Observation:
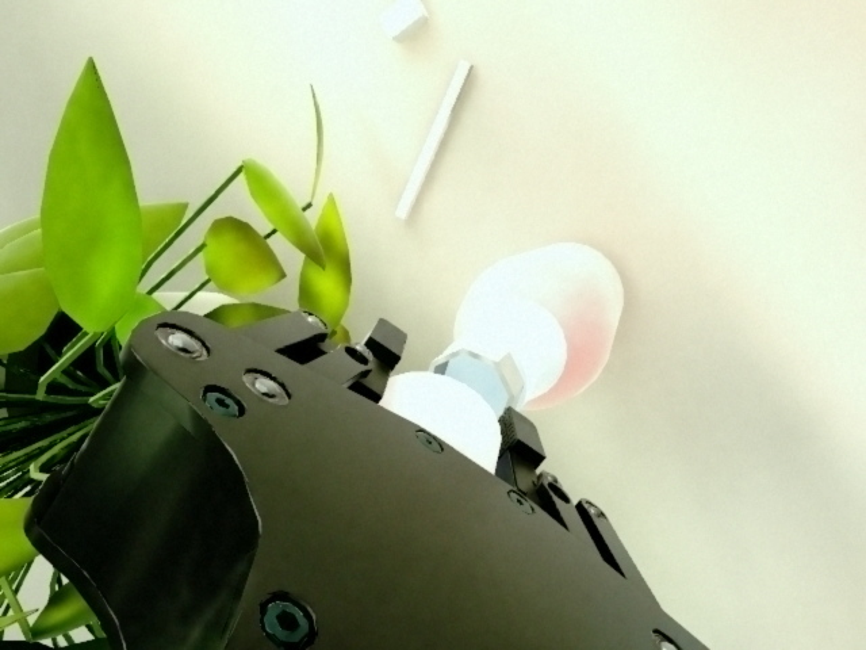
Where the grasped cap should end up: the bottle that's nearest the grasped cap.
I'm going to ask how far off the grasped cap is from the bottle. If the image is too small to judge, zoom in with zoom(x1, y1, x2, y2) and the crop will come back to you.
zoom(300, 260, 570, 530)
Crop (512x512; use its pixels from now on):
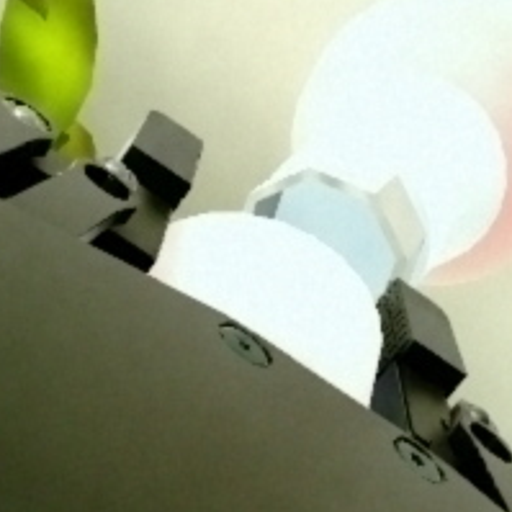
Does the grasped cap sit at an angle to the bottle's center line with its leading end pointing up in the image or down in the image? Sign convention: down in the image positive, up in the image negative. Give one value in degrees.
-20
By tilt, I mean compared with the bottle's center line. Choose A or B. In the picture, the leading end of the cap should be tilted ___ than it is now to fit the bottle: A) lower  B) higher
A
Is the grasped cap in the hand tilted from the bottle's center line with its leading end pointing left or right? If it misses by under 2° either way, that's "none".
Left
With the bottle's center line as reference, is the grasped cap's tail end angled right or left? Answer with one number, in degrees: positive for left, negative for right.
-5
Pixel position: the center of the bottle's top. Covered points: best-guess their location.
[315, 258]
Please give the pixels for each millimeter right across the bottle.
7.2
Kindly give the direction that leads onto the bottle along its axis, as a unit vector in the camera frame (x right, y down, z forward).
[0.34, -0.17, 0.92]
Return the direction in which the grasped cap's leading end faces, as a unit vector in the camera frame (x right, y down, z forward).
[0.24, -0.51, 0.83]
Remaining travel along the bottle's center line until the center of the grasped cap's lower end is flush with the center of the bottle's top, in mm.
25.3 mm
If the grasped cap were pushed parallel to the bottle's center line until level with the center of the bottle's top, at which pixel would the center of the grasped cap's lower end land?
[314, 257]
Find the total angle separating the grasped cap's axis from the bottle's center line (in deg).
21°
